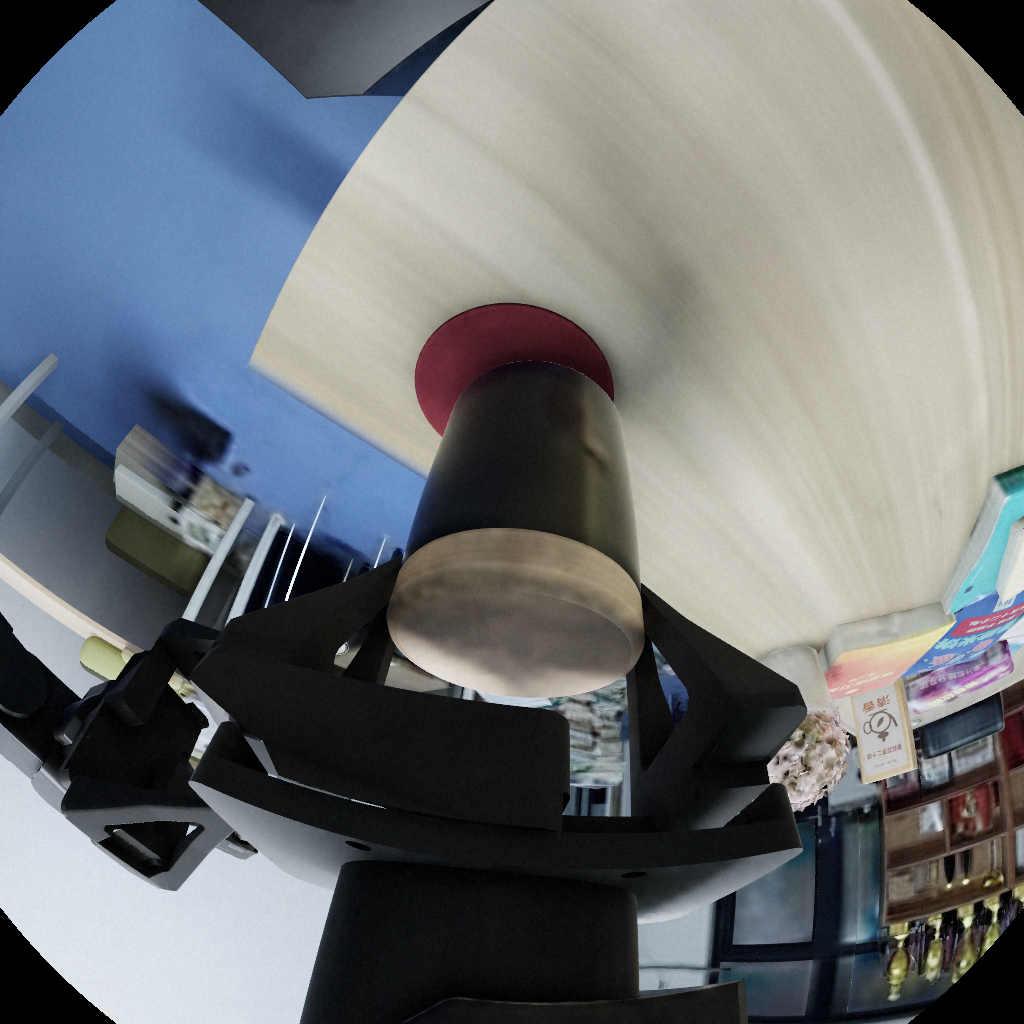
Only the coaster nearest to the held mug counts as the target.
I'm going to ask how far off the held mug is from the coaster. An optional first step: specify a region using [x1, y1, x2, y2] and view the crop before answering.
[250, 220, 770, 740]
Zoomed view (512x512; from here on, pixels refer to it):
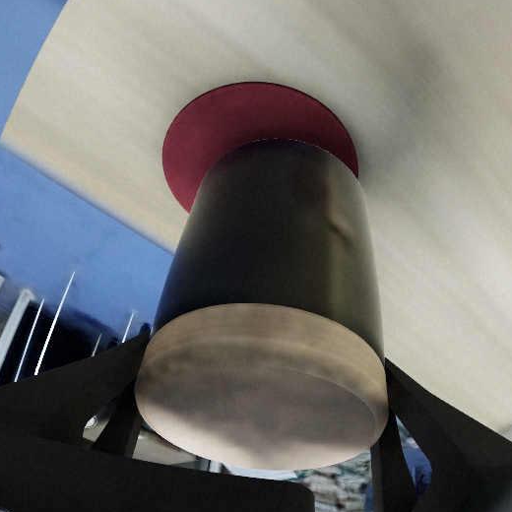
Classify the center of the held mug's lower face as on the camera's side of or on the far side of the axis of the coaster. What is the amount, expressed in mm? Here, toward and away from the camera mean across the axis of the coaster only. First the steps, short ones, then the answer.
Leading end at (281, 215), coaster at (259, 173)
Gap along the axis ≈ 15.9 mm
Pushed straight on, it lands at (283, 194)
Its miss has a component of 17.0 px away from the camera
Scale that way ≈ 1.66 px/mm
Offset = 17.0 / 1.66 = 10.2 mm
Final answer: 10.2 mm to the far side
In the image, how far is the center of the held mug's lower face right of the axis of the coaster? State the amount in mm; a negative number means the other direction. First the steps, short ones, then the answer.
Leading end at (281, 215), coaster at (259, 173)
Gap along the axis ≈ 15.9 mm
Pushed straight on, it lands at (283, 194)
Its miss has a component of 27.1 px right
Scale that way ≈ 2.11 px/mm
Offset = 27.1 / 2.11 = 12.8 mm
Final answer: 12.8
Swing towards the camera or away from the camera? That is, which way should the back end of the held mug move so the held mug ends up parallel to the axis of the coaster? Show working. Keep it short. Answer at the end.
If it were straight, the held mug would be seen about 41° from end-on
It's seen about 37° from end-on
Its back end leans 41 - 37 = 4° towards the camera, so its leading end points away from the camera
Final answer: Away
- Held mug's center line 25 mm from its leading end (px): (277, 251)
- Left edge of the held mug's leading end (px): (195, 204)
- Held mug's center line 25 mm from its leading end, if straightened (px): (277, 255)
